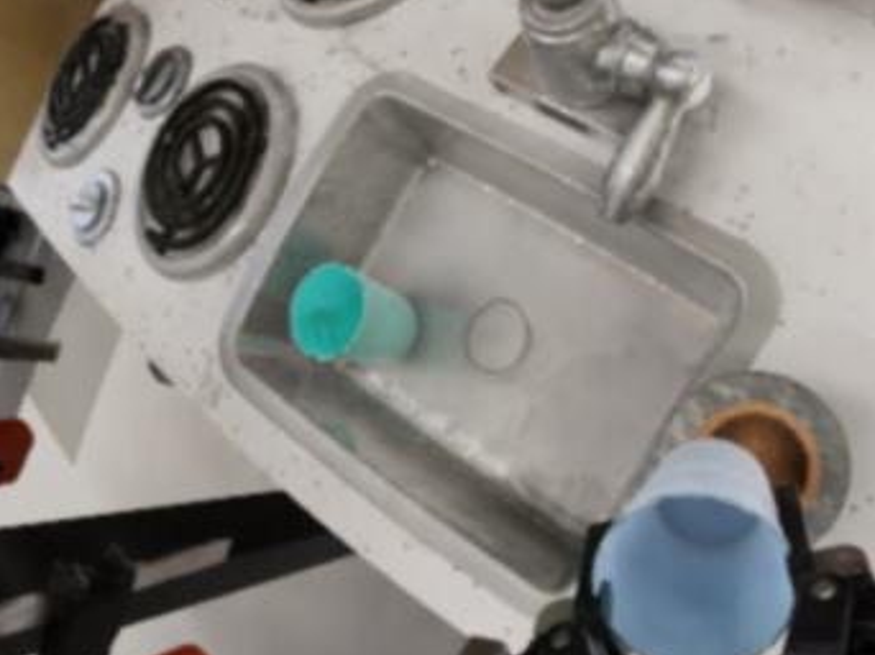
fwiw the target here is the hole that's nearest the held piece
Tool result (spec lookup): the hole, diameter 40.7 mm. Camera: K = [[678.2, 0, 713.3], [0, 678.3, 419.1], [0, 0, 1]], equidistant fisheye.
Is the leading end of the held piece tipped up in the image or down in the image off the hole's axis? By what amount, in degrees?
14.4 degrees up
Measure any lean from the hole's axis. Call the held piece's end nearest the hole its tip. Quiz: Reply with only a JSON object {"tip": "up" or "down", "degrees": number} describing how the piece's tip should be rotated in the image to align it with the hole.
{"tip": "down", "degrees": 14.4}
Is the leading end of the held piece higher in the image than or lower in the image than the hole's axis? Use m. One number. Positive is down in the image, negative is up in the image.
+0.0066
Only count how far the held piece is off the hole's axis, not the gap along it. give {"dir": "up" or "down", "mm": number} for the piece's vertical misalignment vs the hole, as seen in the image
{"dir": "down", "mm": 6.6}
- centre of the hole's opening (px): (753, 469)
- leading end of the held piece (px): (710, 493)
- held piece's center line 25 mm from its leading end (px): (705, 522)
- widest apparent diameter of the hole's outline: 113 px
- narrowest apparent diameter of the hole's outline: 112 px
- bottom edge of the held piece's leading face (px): (711, 547)
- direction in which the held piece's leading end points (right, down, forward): [0.05, -0.23, 0.97]
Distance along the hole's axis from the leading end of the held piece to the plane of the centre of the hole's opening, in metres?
Hard to tell when looking along the axis: probably 0.0150 to 0.0400 m. A look from the side would settle it.
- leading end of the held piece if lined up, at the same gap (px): (753, 473)
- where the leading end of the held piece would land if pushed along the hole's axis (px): (714, 487)
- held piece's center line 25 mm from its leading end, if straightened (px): (705, 501)
